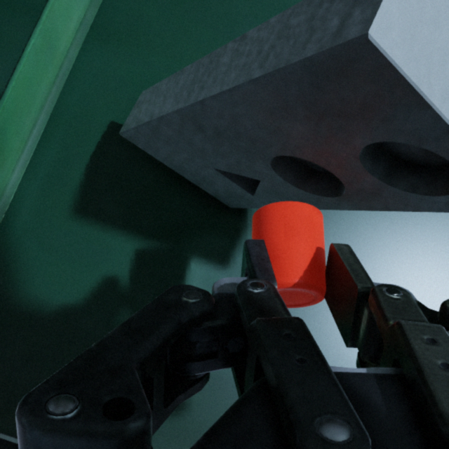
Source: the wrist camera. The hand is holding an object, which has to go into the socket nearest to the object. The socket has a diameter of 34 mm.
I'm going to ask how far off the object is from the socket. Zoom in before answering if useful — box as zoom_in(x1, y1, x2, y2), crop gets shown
zoom_in(140, 110, 370, 340)
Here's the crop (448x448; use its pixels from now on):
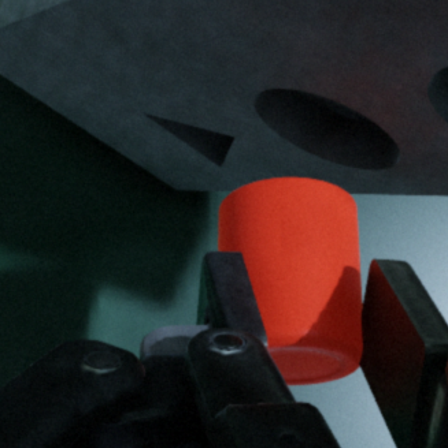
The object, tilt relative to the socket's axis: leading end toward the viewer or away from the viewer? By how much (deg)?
14° away
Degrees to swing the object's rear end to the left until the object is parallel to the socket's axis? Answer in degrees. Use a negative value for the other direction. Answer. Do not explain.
23
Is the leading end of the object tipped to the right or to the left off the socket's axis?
left
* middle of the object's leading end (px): (287, 209)
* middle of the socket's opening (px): (325, 131)
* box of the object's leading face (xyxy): [218, 175, 356, 239]
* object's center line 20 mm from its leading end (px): (289, 295)
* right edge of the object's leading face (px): (354, 214)
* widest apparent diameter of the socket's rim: 157 px
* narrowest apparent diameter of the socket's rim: 57 px
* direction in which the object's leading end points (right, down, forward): [0.04, -0.89, 0.45]
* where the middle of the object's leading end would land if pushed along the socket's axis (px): (323, 131)
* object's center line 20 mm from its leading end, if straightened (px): (249, 292)
